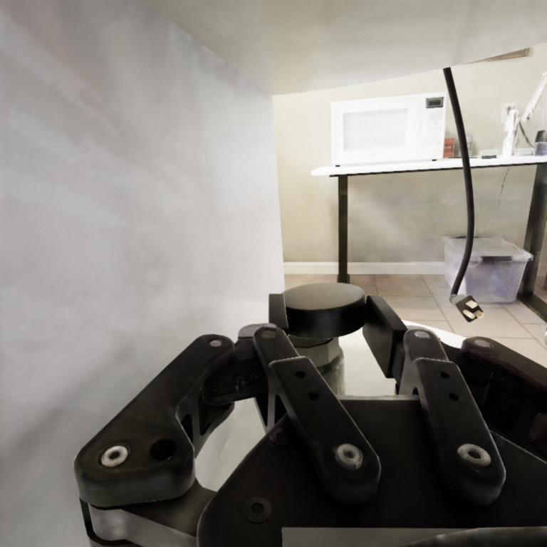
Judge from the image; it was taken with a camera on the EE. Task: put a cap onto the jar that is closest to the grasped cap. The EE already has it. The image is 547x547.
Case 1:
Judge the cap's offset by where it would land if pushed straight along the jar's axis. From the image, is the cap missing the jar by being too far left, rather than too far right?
No

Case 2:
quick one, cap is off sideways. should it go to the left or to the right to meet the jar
to the left

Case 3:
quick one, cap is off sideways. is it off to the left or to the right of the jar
to the right

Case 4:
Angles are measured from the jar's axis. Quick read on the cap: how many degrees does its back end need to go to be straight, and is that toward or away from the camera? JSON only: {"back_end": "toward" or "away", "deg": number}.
{"back_end": "toward", "deg": 4}

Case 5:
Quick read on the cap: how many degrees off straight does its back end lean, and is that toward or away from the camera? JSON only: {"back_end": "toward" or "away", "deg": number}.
{"back_end": "away", "deg": 4}

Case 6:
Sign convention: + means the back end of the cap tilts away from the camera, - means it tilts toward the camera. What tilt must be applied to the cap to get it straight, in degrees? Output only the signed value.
-4

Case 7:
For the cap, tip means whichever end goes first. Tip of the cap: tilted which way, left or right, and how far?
3° to the right
